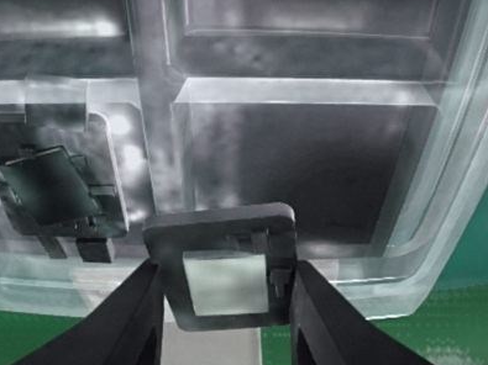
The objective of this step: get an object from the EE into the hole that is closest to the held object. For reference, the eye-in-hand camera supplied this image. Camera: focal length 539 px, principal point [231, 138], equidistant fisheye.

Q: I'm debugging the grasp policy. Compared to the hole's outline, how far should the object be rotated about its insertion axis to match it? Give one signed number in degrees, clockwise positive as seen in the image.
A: 9°
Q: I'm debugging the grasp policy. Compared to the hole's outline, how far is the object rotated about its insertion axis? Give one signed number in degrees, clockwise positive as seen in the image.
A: -9°
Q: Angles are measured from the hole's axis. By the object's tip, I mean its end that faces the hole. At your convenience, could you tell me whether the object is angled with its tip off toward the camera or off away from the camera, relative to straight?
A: Away
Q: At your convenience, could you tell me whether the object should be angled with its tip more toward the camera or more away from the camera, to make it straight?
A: Toward
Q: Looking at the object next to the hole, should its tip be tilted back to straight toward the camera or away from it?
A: Its tip should be tilted back toward the camera.
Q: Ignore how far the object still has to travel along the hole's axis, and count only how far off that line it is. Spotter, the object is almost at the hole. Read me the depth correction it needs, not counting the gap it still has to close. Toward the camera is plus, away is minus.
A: +8 mm
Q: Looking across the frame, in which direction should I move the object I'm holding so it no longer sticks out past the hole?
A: To the right.
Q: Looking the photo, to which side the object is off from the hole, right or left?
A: Left
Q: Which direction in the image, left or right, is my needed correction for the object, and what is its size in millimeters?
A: Right, 15 mm
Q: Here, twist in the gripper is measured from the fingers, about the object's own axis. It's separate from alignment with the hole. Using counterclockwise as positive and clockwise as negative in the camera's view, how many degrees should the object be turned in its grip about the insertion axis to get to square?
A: -9°
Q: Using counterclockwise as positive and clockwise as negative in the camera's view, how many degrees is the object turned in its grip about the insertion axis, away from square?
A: +9°
